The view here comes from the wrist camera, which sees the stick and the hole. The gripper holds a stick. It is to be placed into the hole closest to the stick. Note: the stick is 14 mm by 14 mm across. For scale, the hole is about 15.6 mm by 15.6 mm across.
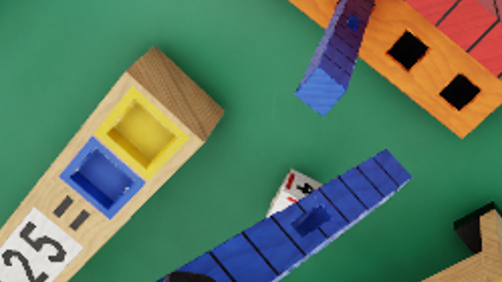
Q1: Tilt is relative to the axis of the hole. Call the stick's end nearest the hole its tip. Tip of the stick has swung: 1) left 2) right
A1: 2
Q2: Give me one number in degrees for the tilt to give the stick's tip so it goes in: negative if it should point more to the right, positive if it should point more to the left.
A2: +18°
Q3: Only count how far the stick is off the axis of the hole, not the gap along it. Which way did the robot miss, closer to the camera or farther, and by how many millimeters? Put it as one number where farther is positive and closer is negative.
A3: +2.1 mm
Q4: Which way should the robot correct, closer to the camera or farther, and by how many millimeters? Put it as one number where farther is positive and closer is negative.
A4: -2.1 mm
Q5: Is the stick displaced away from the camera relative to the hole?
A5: Yes
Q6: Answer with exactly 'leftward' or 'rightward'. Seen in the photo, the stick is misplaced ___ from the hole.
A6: leftward
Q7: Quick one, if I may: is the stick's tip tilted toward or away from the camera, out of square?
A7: Away
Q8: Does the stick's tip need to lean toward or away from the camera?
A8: It needs to lean toward the camera.
